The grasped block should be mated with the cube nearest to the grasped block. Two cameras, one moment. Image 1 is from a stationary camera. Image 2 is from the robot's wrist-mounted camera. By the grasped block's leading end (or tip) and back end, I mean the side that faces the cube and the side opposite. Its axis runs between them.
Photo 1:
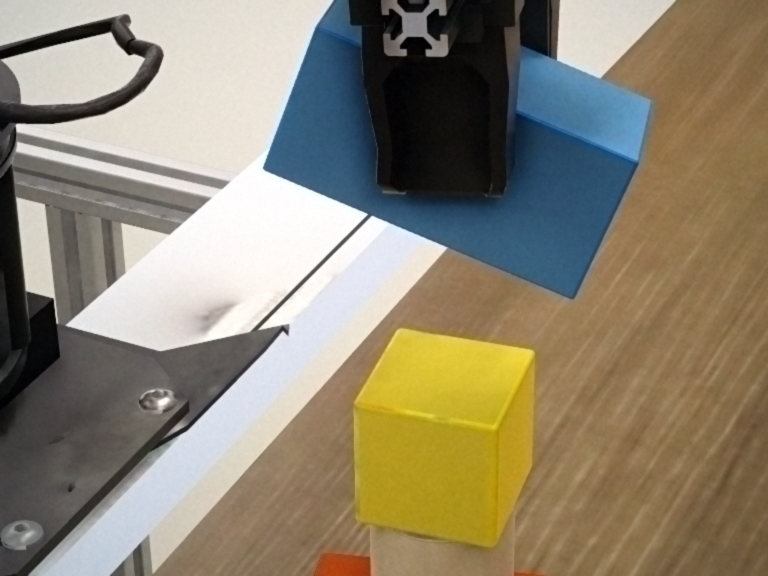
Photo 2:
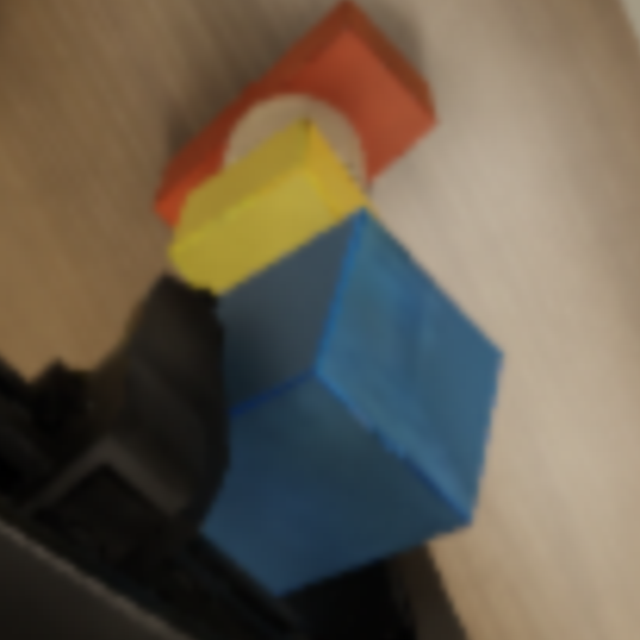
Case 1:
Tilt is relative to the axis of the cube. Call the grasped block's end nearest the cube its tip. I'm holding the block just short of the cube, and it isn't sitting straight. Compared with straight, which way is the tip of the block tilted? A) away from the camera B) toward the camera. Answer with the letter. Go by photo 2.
B
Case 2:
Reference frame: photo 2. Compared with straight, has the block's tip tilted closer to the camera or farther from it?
Closer to the camera.
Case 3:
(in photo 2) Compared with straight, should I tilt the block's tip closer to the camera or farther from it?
Farther from the camera.
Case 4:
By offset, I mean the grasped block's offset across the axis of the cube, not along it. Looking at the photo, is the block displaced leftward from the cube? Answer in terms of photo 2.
No
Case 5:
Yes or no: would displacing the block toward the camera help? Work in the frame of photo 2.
No
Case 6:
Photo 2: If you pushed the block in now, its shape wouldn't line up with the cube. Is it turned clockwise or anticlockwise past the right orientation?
It's turned anticlockwise past it.
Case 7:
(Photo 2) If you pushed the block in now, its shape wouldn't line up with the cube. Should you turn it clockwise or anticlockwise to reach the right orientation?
Turn it clockwise.
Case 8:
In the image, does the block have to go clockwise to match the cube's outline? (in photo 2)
Yes.
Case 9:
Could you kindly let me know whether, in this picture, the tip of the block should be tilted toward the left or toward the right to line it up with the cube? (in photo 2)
The tip should be tilted toward the left.
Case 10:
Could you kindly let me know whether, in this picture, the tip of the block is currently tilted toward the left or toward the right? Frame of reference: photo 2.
The tip is tilted toward the right.
